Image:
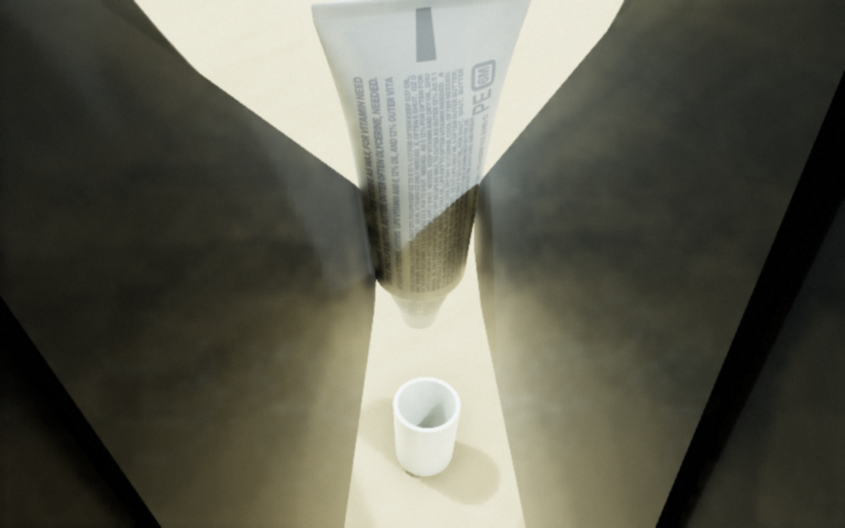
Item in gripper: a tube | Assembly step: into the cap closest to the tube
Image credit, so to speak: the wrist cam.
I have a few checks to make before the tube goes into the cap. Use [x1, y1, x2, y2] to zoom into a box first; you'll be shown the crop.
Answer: [180, 128, 580, 528]
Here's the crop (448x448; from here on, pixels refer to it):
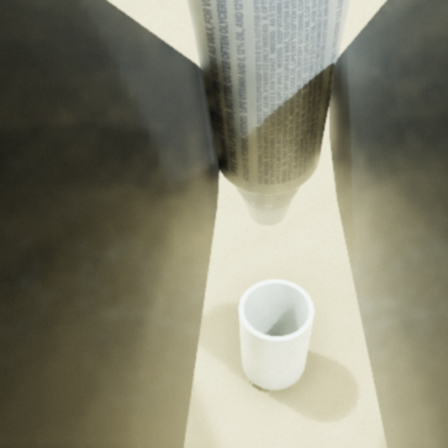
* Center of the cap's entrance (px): [276, 308]
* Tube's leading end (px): [267, 209]
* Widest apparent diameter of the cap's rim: 65 px
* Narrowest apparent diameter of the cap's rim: 52 px
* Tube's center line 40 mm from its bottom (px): [270, 32]
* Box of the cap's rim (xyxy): [244, 283, 308, 335]
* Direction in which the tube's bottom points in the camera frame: [-0.01, 0.61, 0.79]
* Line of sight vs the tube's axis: 33°
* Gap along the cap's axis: 30.7 mm
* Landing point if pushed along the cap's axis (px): [261, 320]
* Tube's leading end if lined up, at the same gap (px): [284, 198]
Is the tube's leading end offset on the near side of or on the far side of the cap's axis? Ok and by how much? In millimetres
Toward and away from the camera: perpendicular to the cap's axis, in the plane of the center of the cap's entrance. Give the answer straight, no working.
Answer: Near side, 3.0 mm
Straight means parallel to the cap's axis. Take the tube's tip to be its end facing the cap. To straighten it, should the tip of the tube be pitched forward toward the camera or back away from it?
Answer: The tip should be pitched forward toward the camera.
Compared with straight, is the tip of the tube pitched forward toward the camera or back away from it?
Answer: The tip is pitched back away from the camera.
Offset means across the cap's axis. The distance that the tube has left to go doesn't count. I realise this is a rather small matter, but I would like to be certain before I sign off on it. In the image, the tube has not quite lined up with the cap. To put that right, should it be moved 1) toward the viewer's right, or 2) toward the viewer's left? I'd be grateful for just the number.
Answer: 1
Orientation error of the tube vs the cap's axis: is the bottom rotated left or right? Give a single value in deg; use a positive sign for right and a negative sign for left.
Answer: +1
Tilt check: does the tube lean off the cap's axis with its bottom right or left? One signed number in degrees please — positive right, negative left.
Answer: +1
